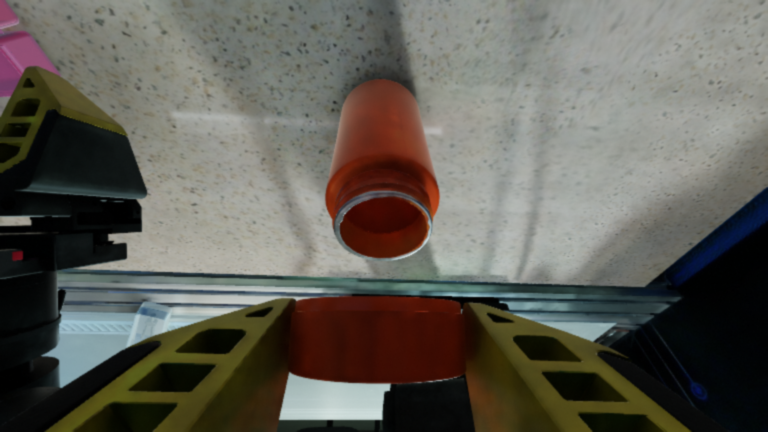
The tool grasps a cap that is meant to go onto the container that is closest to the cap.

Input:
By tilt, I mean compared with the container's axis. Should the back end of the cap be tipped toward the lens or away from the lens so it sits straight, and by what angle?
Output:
Toward the lens, 26°

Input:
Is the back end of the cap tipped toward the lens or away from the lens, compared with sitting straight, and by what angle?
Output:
Away from the lens, 26°

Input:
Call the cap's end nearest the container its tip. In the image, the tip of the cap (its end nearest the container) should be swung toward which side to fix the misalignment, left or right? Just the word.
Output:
left

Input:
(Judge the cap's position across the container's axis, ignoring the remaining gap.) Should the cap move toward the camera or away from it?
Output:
away

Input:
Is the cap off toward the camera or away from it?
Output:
toward

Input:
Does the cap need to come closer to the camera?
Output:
No.

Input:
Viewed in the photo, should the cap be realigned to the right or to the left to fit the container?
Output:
Right

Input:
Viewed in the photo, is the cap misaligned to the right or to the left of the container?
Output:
Left

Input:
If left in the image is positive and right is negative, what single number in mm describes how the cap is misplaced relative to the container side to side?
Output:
+2.1 mm
